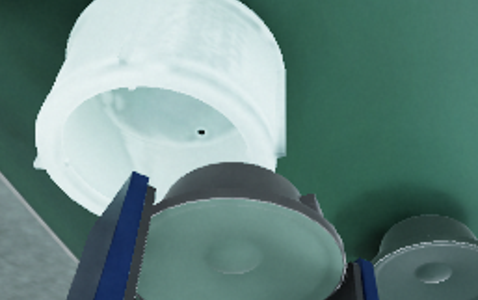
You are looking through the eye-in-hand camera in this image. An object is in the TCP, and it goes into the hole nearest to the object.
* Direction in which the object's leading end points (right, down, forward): [0.02, -0.63, 0.78]
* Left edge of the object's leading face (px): (168, 195)
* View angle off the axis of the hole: 49 deg
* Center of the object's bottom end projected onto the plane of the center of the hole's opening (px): (236, 179)

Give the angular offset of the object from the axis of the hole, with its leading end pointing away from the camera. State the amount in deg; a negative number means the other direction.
1
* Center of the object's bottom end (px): (233, 202)
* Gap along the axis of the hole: 8 mm

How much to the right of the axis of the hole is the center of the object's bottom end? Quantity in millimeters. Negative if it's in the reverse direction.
22
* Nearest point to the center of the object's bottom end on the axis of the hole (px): (149, 184)

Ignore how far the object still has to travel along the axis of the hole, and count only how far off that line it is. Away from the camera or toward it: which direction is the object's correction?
Toward the camera.

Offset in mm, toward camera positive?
-2 mm
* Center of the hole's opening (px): (155, 161)
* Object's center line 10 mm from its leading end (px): (232, 235)

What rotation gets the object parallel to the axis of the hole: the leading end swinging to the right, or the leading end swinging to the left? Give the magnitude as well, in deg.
2 deg right
